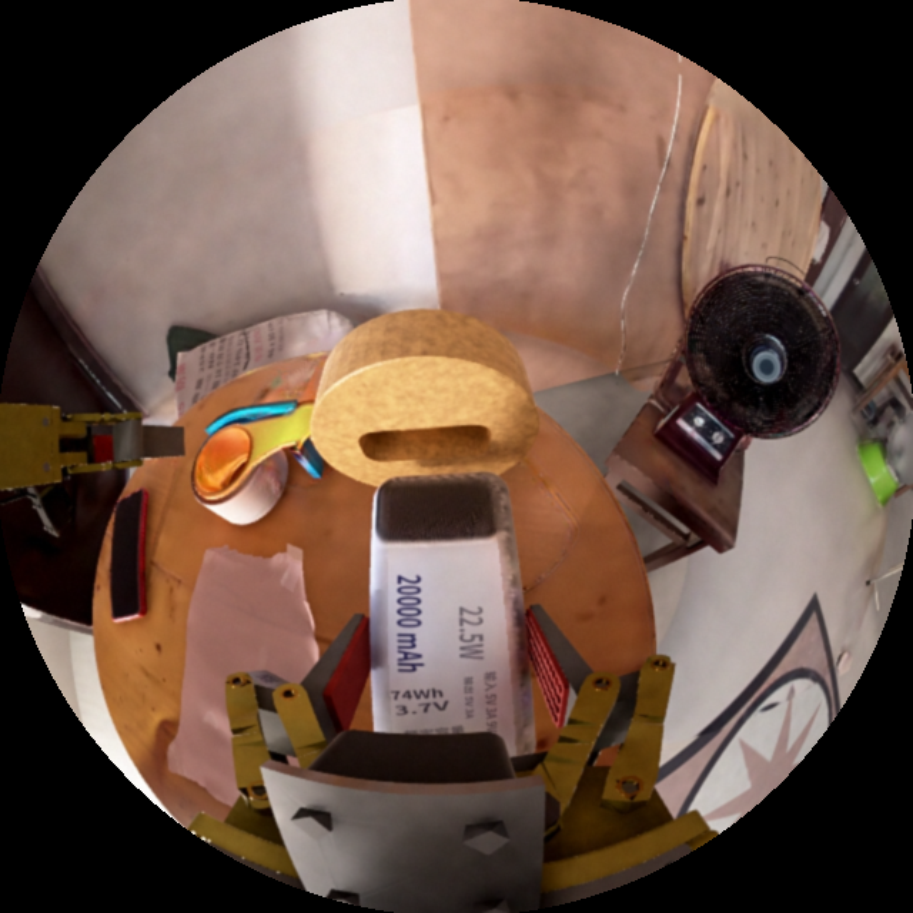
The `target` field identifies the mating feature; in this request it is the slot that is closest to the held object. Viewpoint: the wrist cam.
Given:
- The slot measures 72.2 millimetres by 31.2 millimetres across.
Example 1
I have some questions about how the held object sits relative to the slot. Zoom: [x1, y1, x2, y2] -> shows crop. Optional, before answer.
[190, 370, 720, 900]
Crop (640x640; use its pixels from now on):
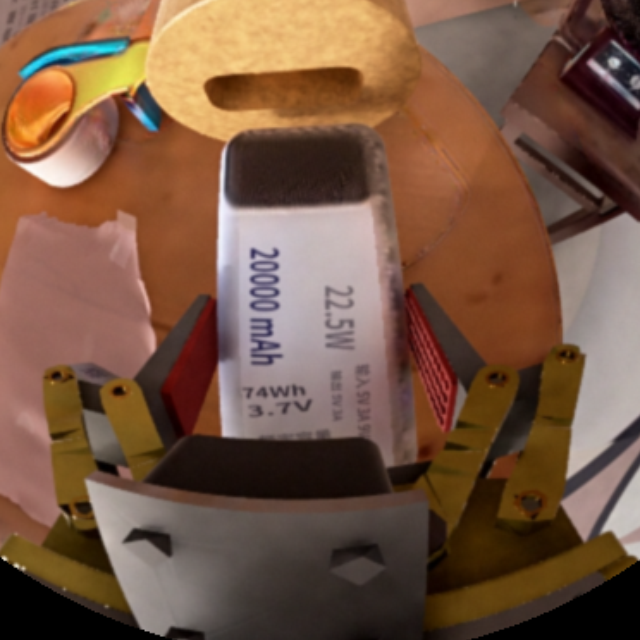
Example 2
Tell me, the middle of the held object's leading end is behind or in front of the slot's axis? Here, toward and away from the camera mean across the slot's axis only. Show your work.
Leading end at (303, 134), slot at (283, 90)
Gap along the axis ≈ 17.6 mm
Pushed straight in, it lands at (301, 101)
Its miss has a component of 11.7 px away from the viewer
Scale that way ≈ 1.15 px/mm
Offset = 11.7 / 1.15 = 10.2 mm
Final answer: Behind
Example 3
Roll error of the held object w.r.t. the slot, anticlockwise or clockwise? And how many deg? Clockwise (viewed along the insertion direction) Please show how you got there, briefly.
Across its leading end, its midline runs from (240, 138) to (366, 130)
Matched to the slot, that would run from (240, 138) to (366, 130)
So it's rolled about 0°
Final answer: 0°
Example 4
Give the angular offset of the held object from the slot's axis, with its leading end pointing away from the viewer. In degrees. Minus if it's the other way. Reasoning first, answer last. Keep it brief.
If it were straight, the held object would be seen about 64° from end-on
It's seen about 63° from end-on
Its tail end leans 64 - 63 = 1° toward the viewer, so its leading end points away from the viewer
Final answer: 1
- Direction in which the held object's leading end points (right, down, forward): [-0.06, -0.85, 0.52]
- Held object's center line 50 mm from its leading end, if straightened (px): (309, 244)
